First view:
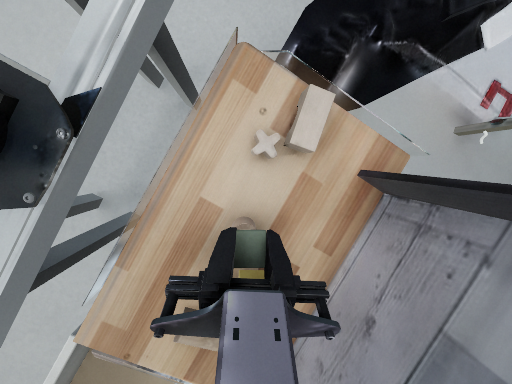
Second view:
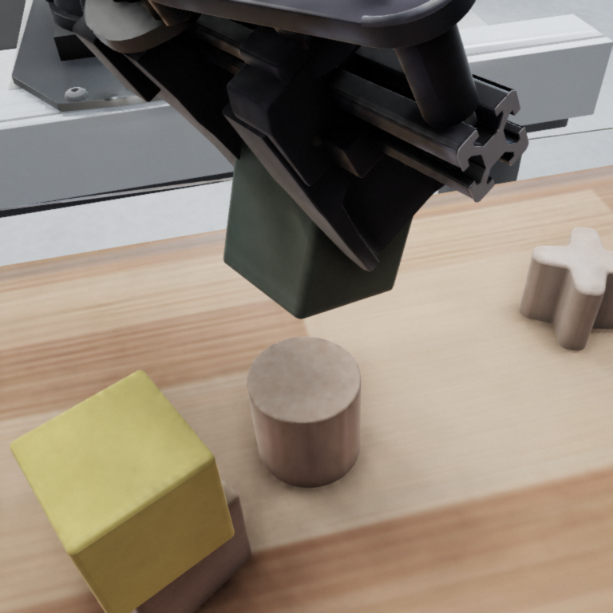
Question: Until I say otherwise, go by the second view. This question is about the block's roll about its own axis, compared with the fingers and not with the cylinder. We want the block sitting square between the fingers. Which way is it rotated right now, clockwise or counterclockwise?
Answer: Right now it's rotated counterclockwise, by 2°.

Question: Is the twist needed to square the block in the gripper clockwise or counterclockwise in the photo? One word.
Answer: clockwise

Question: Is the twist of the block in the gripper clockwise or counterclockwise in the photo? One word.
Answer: counterclockwise

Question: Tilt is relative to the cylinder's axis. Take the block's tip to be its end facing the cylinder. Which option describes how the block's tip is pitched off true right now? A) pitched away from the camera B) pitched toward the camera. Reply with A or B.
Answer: B

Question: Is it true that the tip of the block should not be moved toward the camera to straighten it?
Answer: Yes

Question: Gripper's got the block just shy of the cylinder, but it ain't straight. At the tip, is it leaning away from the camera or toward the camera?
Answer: Toward

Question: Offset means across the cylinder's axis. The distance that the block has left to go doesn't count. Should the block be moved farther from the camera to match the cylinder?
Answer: No

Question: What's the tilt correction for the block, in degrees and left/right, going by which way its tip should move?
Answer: 12° right

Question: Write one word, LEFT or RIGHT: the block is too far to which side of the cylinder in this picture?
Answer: RIGHT

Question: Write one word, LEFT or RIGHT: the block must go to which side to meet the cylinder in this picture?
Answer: LEFT

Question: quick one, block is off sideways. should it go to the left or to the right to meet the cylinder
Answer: to the left
